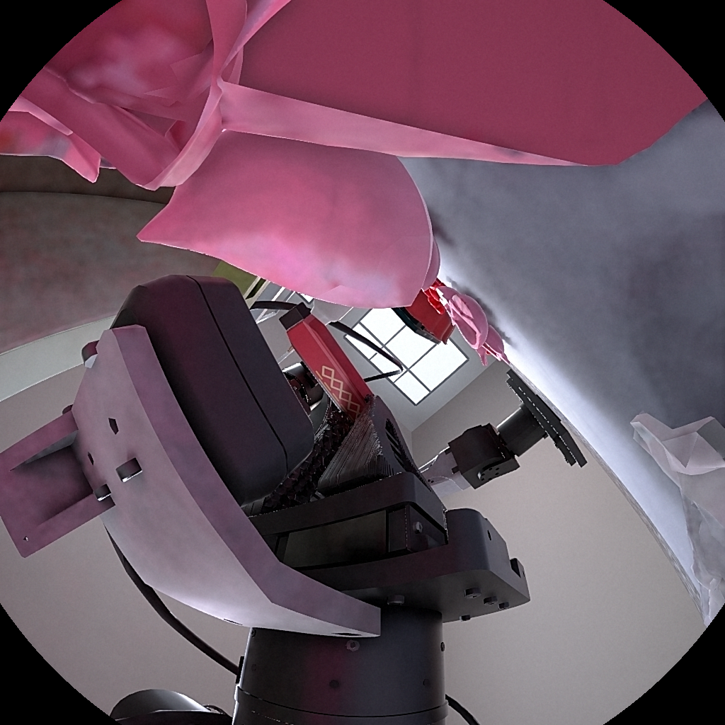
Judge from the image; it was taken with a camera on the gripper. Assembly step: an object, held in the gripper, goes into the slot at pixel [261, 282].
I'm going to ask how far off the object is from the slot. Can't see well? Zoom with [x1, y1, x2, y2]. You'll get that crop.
[170, 210, 380, 420]
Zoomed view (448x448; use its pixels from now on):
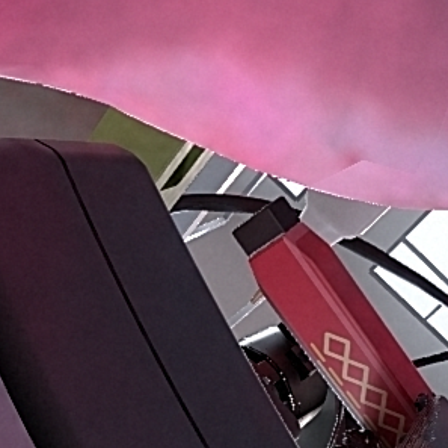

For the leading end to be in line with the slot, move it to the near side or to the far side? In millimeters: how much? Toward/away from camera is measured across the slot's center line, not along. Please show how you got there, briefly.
Leading end at [255, 212], slot at [194, 154]
Gap along the axis ≈ 16.0 mm
Pushed straight in, it lands at [204, 164]
Its miss has a component of 14.1 px to the far side
Scale that way ≈ 1.14 px/mm
Offset = 14.1 / 1.14 = 12.4 mm
=> Near side, 12.4 mm

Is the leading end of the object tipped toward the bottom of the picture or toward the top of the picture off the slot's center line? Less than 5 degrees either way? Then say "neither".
Up

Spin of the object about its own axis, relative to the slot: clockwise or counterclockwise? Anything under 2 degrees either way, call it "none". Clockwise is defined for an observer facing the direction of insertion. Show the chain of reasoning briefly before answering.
Across its leading end, its midline runs from [237, 226] to [275, 198]
Matched to the slot, that would run from [232, 229] to [279, 195]
So it's rolled about 20° counterclockwise
=> Counterclockwise

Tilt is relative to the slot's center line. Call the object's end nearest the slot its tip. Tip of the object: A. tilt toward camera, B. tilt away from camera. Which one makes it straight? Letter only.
B
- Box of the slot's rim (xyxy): [158, 118, 230, 192]
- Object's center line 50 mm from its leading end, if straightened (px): [422, 366]
